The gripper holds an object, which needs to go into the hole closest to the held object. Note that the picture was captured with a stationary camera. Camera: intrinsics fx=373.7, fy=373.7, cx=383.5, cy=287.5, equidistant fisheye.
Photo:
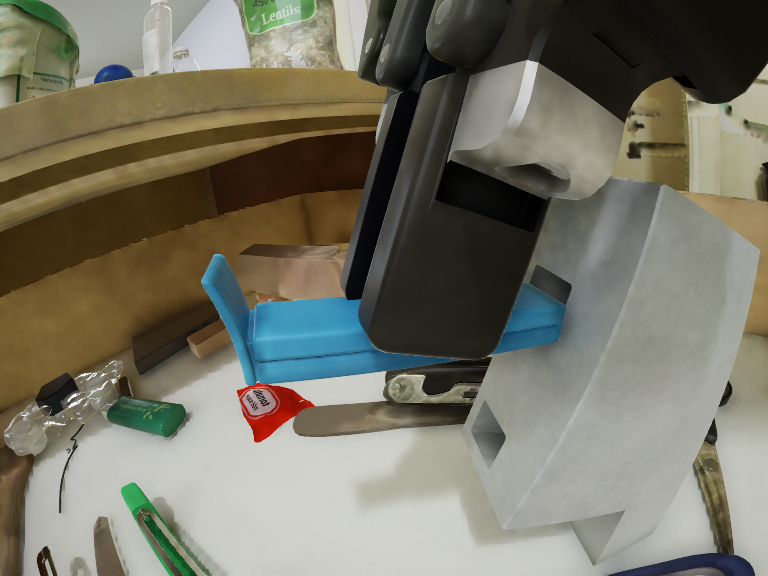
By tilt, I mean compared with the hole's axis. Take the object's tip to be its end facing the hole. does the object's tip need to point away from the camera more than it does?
no
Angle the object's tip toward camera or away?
toward
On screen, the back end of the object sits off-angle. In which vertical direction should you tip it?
Up
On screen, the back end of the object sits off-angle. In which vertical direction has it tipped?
Down
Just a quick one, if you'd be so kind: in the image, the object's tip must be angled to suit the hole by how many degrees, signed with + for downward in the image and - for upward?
+14°
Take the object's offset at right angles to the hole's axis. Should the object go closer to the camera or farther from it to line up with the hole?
Farther
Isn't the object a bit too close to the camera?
Yes
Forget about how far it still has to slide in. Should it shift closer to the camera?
No
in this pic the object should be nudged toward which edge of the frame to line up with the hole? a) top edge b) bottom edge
a
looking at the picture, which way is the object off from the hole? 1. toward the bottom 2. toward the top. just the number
1
